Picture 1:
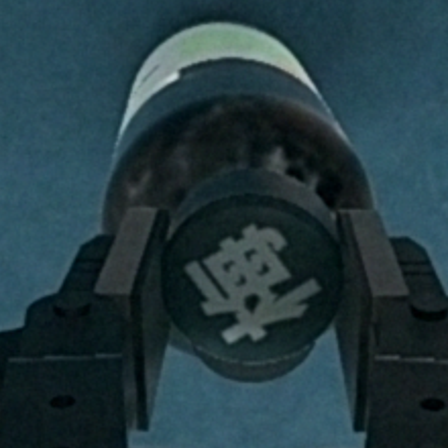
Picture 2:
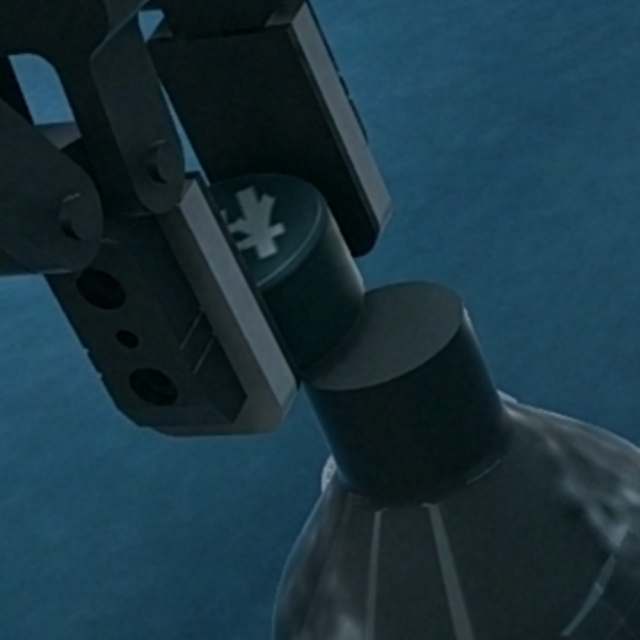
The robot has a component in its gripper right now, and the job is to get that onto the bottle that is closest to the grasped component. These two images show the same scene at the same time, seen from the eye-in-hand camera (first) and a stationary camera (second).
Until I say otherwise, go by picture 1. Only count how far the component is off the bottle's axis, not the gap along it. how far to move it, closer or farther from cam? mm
farther, 16 mm
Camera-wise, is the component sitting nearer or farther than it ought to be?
nearer
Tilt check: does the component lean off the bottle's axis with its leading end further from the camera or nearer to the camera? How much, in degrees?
0 degrees
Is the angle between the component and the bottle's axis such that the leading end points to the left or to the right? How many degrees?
Right, 5 degrees
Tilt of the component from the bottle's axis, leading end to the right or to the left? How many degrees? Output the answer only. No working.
Right, 5 degrees
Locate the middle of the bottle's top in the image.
(254, 326)
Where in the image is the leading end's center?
(252, 249)
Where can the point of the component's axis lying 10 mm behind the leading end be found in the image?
(252, 273)
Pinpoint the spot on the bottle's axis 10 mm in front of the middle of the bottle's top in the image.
(258, 352)
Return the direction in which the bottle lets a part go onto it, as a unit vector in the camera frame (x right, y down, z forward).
[-0.09, -0.23, 0.97]
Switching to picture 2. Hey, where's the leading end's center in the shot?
(260, 324)
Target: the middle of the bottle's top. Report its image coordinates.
(377, 334)
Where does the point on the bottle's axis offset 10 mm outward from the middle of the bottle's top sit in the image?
(352, 273)
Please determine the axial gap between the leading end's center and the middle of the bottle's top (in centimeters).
0.3 cm
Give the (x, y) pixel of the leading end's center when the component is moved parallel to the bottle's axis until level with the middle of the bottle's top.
(269, 343)
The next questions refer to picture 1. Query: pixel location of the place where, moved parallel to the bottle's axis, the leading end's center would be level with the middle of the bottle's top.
(251, 242)
